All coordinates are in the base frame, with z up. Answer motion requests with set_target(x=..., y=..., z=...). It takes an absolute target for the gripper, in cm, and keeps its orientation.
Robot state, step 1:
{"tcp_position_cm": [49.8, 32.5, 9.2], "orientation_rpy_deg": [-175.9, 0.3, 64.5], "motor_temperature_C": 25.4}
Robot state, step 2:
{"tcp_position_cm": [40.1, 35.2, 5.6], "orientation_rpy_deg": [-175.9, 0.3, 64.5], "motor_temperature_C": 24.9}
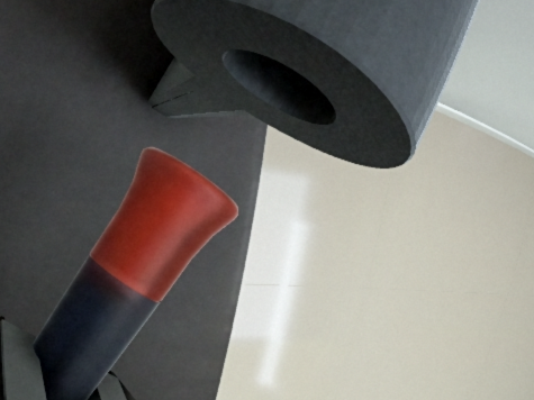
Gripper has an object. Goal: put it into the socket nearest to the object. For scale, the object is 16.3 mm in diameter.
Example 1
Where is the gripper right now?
[40.1, 35.2, 5.6]

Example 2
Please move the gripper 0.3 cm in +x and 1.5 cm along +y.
set_target(x=40.4, y=36.7, z=5.6)

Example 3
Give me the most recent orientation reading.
[-175.9, 0.3, 64.5]
